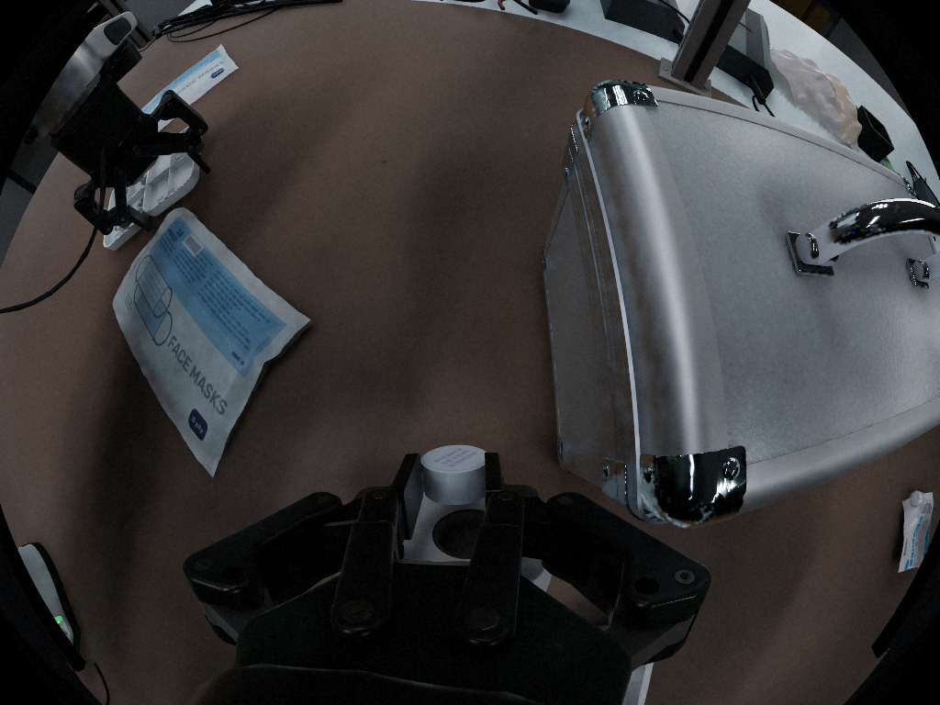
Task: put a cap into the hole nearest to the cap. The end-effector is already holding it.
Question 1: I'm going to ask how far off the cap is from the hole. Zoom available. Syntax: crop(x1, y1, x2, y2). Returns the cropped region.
crop(390, 450, 540, 600)
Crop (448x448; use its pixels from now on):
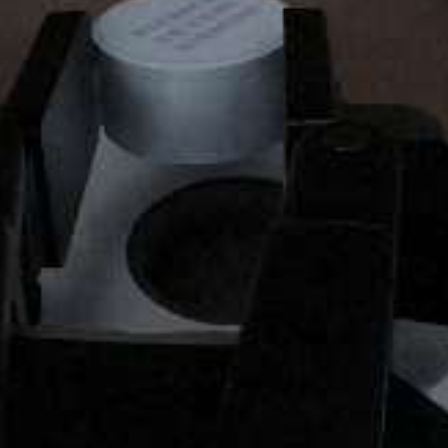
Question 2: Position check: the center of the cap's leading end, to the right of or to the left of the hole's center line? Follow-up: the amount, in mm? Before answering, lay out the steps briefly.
Leading end at (200, 114), hole at (236, 246)
Gap along the axis ≈ 29.5 mm
Pushed straight in, it lands at (210, 249)
Its miss has a component of 25.8 px to the left
Scale that way ≈ 6.07 px/mm
Offset = 25.8 / 6.07 = 4.3 mm
Final answer: left, 4.3 mm
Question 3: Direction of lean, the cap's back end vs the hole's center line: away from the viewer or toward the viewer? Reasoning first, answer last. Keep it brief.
If it were straight, the cap would be seen about 52° from end-on
It's seen about 62° from end-on
Its back end leans 62 - 52 = 10° away from the viewer, so its leading end points toward the viewer
Final answer: away
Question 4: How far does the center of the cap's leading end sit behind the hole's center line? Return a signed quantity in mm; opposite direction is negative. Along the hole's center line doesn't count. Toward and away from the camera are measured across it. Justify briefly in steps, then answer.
Leading end at (200, 114), hole at (236, 246)
Gap along the axis ≈ 29.5 mm
Pushed straight in, it lands at (210, 249)
Its miss has a component of 2.4 px toward the viewer
Scale that way ≈ 4.09 px/mm
Offset = 2.4 / 4.09 = 0.6 mm
Final answer: -0.6
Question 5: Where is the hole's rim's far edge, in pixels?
(231, 183)
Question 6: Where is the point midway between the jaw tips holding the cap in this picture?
(198, 71)
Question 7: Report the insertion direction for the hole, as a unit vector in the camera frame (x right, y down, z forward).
[0.03, 0.96, 0.29]
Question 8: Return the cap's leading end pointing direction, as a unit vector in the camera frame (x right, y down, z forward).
[0.05, 0.99, 0.13]
